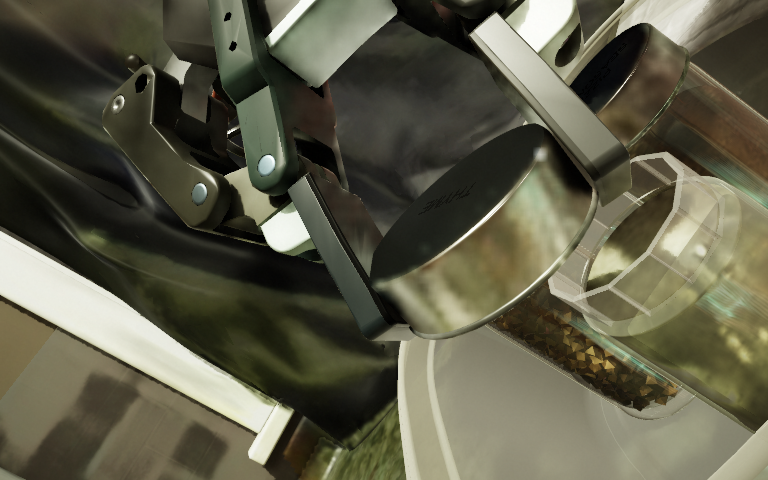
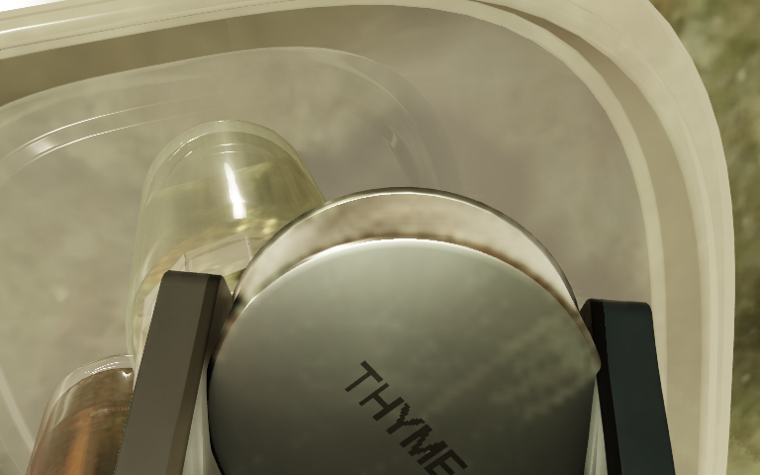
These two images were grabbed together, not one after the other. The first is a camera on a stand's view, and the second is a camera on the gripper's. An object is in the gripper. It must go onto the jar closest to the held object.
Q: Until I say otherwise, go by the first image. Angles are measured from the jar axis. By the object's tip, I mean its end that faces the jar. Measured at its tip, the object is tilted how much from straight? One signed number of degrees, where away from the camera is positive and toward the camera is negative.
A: +2.6°

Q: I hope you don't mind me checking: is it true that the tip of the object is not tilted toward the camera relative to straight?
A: Yes

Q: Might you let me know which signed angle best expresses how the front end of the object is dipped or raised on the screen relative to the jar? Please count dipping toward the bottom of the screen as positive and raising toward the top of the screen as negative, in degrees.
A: +14.6°

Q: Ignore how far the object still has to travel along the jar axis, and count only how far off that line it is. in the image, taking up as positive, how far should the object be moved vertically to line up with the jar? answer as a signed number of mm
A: +17.0 mm

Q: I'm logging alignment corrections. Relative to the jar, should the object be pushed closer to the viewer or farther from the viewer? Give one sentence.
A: It should be pushed farther from the viewer.

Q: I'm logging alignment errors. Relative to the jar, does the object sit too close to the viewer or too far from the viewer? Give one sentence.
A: It sits too close to the viewer.

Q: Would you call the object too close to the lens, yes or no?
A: Yes
